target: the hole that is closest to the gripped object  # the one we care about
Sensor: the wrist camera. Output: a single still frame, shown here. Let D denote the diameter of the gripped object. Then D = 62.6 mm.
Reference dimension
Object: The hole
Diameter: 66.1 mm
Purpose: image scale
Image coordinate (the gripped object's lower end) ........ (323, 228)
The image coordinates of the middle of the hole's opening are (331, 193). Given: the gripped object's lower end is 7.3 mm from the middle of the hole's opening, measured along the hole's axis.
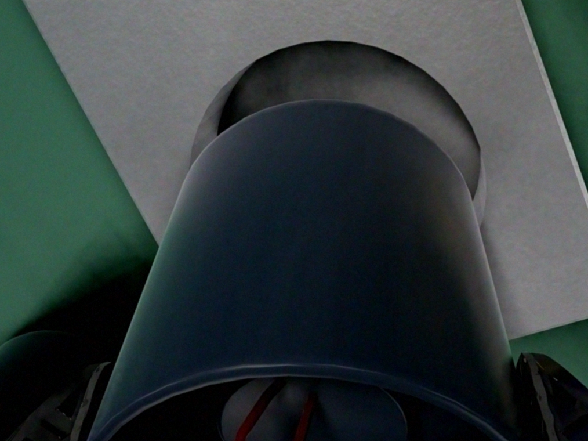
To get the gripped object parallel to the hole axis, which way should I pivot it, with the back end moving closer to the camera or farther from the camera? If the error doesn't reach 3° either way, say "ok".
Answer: Closer
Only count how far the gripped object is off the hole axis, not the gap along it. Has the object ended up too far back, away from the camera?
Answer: Yes
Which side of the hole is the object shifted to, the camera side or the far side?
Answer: The far side, 5.3 mm.
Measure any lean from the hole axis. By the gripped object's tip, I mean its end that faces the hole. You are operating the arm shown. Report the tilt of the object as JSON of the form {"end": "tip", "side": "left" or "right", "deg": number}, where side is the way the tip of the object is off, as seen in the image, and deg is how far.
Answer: {"end": "tip", "side": "left", "deg": 10.5}
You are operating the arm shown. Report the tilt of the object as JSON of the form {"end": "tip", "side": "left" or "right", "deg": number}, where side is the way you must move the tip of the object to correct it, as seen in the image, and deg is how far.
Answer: {"end": "tip", "side": "right", "deg": 10.5}
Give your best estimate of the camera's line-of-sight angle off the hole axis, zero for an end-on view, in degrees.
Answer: 21.7°
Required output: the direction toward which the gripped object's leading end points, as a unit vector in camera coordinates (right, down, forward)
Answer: [0.07, -0.58, 0.81]
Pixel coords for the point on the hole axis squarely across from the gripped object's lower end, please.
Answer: (326, 204)
